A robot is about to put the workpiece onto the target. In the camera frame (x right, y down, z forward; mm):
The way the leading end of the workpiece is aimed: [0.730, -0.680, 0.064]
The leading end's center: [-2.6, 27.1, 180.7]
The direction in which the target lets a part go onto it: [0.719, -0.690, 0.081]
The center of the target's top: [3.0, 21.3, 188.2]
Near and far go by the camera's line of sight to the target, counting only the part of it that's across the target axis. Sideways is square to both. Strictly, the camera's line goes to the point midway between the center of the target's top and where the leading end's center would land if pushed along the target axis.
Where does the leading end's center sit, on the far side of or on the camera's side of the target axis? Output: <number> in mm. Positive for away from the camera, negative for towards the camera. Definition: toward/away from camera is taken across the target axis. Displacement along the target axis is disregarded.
-6.8
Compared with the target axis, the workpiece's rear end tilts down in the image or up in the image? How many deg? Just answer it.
Up, 1 deg
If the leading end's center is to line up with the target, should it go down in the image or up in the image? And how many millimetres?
Up, 1.0 mm
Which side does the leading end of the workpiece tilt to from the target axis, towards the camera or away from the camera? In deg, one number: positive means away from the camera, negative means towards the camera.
-1
